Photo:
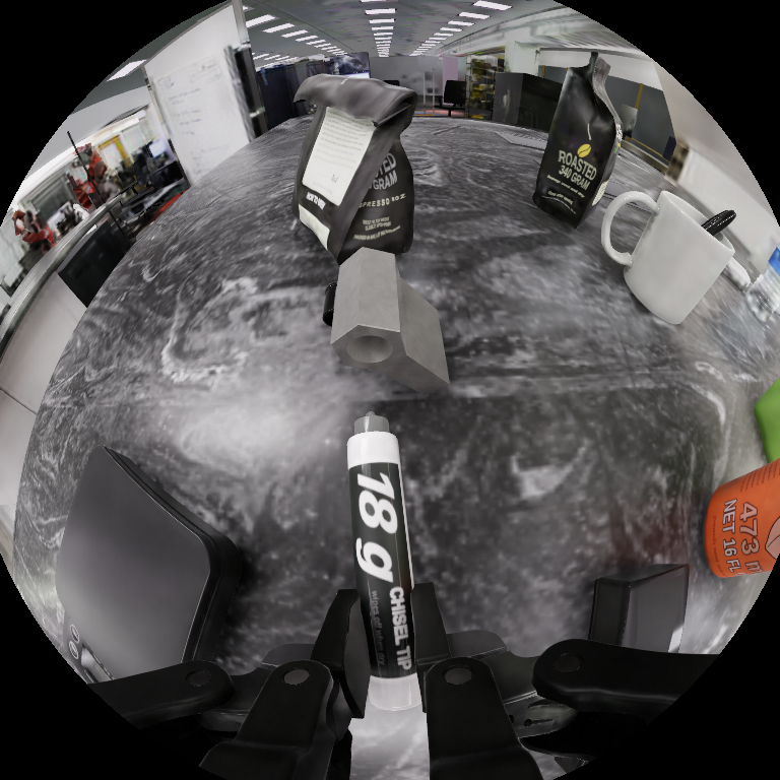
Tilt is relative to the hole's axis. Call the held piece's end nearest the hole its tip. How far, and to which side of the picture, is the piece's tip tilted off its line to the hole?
3° to the left

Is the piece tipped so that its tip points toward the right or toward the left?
Its tip points toward the left.

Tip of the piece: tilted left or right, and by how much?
Left by 3°

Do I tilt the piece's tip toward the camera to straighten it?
Yes.

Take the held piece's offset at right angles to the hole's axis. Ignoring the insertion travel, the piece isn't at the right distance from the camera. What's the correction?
Bring it closer to the camera.

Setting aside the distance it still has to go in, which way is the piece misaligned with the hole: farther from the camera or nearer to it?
Farther
